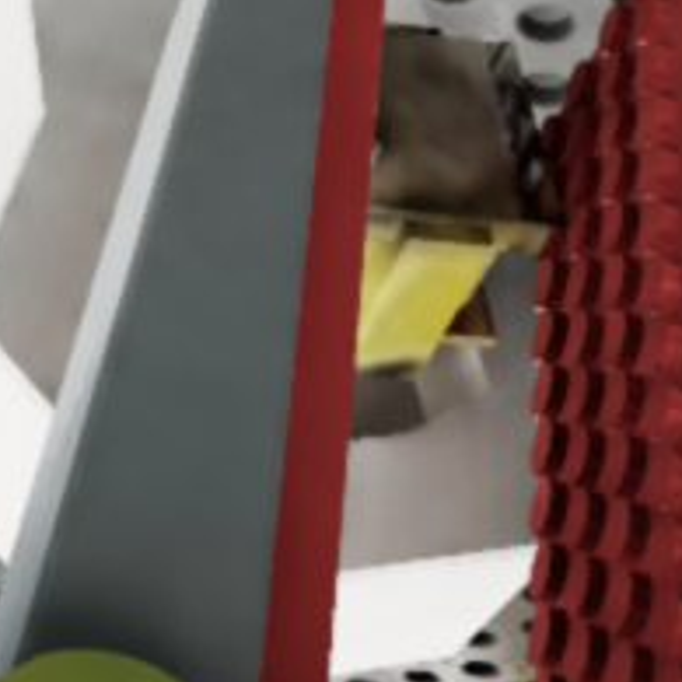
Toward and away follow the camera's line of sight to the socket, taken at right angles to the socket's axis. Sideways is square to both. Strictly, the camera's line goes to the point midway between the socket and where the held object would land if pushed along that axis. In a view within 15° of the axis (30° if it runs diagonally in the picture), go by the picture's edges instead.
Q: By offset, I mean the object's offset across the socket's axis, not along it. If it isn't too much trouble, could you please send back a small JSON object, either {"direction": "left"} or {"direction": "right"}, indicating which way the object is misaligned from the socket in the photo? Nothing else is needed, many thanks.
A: {"direction": "right"}
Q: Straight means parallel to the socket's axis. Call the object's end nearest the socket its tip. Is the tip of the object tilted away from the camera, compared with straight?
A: No
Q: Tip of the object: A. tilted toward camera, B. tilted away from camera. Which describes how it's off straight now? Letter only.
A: A
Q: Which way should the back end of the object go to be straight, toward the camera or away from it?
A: Toward the camera, by 8°.
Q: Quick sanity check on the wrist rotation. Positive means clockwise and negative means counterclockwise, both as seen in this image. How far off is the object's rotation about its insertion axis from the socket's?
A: 10°
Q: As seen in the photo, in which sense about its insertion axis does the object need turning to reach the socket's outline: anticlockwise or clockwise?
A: anticlockwise
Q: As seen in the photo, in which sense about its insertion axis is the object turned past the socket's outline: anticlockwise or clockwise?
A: clockwise
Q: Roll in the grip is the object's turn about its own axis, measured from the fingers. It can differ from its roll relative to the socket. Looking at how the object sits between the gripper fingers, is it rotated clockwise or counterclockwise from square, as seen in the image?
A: Counterclockwise
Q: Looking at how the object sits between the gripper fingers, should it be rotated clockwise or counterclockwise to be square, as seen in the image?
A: Clockwise
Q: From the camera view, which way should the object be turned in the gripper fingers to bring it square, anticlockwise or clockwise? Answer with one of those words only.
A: clockwise
